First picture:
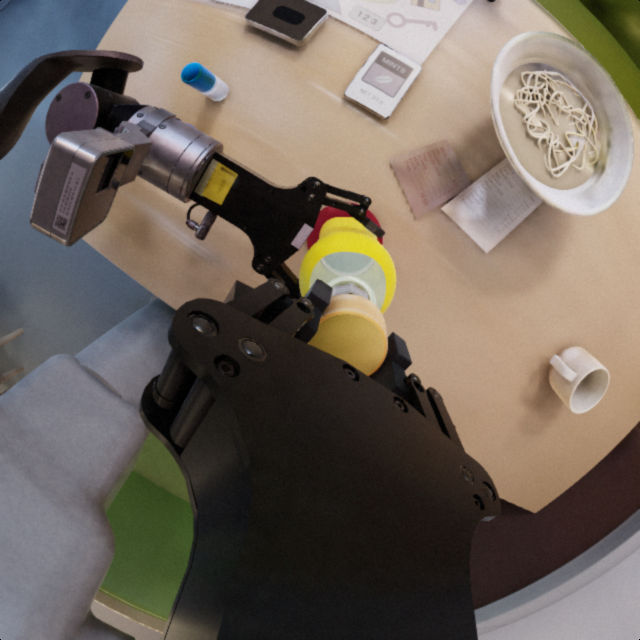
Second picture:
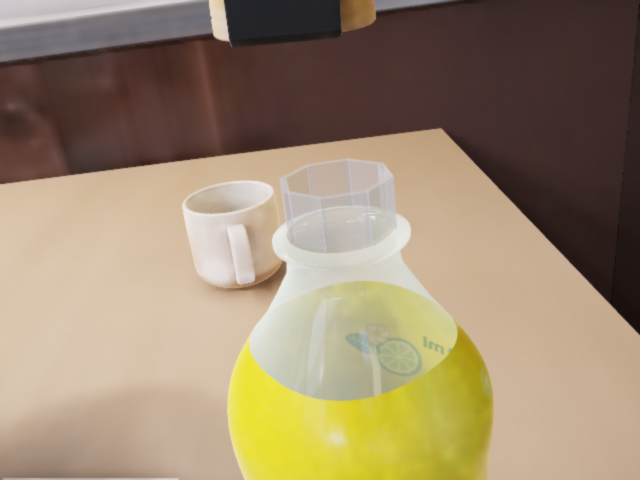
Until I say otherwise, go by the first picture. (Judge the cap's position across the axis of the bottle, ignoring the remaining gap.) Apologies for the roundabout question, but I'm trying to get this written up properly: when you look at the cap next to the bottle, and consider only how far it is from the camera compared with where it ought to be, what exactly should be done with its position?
Move it farther from the camera
